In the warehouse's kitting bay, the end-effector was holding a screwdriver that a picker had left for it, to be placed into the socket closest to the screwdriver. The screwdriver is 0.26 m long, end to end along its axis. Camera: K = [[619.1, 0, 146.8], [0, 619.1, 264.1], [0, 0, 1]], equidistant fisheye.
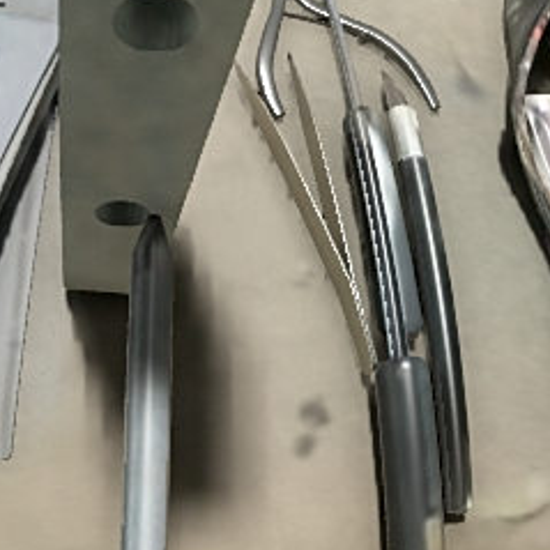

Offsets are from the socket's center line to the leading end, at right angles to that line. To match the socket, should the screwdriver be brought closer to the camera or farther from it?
Farther
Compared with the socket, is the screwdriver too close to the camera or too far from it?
Too close
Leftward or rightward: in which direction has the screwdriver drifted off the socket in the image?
Rightward
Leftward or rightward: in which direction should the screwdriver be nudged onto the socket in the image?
Leftward
